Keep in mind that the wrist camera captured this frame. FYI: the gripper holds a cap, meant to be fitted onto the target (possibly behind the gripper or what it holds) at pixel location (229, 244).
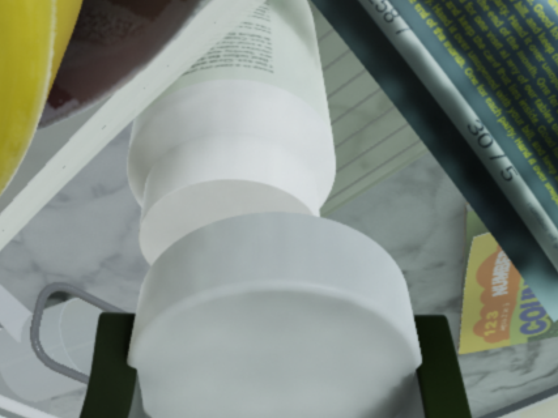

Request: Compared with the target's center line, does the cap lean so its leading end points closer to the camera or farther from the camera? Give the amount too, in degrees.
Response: farther, 9.0 deg
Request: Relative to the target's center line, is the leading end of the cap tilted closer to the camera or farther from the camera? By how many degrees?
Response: farther, 9.0 deg
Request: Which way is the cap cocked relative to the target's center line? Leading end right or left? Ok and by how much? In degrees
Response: right, 1.4 deg
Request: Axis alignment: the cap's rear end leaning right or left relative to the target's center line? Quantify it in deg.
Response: left, 1.4 deg
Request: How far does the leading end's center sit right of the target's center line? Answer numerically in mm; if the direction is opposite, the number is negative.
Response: 8.4
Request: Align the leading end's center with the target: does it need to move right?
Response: no
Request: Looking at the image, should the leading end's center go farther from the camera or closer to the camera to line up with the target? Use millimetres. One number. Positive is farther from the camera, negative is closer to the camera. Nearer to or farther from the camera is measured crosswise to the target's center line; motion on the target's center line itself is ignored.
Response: 16.7
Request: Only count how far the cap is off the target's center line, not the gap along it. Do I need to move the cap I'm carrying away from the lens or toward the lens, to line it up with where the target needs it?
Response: I need to move it away from the lens.
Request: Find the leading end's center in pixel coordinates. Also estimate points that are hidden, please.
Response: (273, 316)
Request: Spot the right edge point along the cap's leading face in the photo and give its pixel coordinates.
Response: (406, 315)
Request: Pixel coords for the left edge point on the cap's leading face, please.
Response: (139, 314)
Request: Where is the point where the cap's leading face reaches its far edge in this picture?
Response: (270, 394)
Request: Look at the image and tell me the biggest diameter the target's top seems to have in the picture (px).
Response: 182 px
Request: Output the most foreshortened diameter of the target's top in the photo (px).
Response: 116 px
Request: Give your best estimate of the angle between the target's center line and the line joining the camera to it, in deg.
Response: 50.6 deg
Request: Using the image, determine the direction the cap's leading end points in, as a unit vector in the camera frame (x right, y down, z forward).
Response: [0.01, -0.64, 0.77]
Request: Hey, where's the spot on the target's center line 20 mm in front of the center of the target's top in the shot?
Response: (228, 320)
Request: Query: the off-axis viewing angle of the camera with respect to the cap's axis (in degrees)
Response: 48.0 deg
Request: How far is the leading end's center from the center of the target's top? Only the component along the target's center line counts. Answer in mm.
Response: 30.0 mm
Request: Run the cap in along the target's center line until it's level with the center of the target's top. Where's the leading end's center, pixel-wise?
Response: (268, 191)
